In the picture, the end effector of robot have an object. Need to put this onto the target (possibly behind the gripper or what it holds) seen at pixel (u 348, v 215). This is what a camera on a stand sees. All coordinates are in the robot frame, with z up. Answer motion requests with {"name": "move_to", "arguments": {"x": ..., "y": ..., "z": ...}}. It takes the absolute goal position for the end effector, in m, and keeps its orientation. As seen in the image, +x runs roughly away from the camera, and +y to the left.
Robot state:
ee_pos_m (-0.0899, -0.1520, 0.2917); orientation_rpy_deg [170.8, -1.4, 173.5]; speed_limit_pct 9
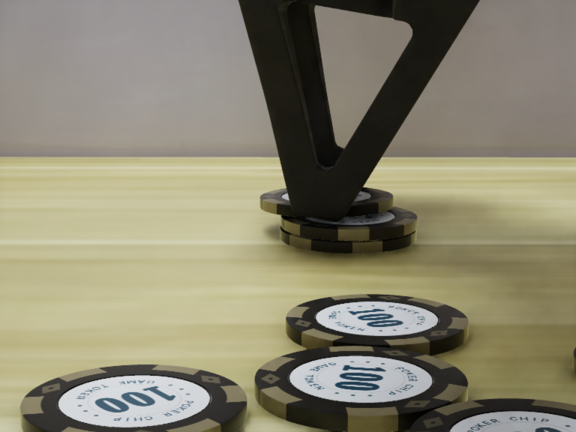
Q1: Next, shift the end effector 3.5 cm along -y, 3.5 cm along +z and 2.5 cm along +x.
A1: {"name": "move_to", "arguments": {"x": -0.0649, "y": -0.1870, "z": 0.3267}}

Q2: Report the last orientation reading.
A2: [170.8, -1.4, 173.5]
